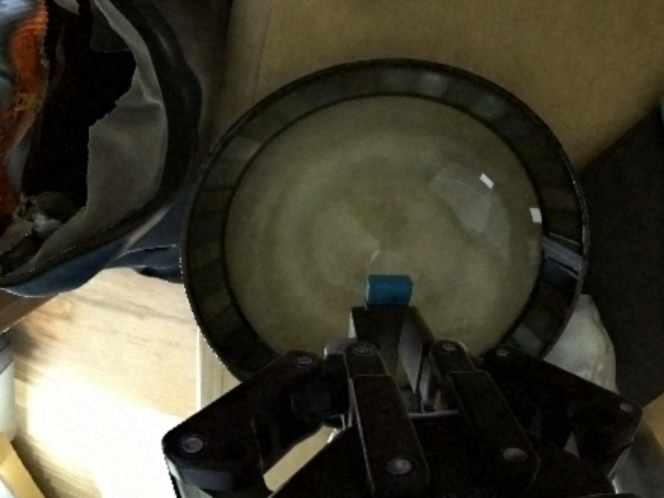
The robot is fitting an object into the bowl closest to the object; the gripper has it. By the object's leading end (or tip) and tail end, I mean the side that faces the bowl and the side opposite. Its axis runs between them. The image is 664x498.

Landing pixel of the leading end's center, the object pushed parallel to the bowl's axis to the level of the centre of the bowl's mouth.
(379, 328)
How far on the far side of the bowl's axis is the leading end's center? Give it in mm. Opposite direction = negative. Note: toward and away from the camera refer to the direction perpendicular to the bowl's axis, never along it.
19.4
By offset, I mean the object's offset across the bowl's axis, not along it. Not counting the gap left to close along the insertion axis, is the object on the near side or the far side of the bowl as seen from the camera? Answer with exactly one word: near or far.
far
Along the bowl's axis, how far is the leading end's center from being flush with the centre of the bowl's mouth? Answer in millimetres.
8.3 mm
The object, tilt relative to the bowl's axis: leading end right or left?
Left
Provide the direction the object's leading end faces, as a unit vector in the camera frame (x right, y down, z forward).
[0.03, -0.52, 0.86]
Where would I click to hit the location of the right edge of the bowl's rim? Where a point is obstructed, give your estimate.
(583, 266)
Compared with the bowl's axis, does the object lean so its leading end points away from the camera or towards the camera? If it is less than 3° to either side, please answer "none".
Towards
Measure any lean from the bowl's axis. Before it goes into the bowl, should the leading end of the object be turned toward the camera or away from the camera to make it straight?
away
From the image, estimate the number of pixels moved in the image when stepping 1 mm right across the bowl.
2.2
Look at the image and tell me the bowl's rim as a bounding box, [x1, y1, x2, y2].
[186, 68, 583, 429]
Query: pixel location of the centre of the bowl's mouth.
(391, 292)
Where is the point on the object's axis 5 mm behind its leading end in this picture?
(381, 346)
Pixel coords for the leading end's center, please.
(380, 339)
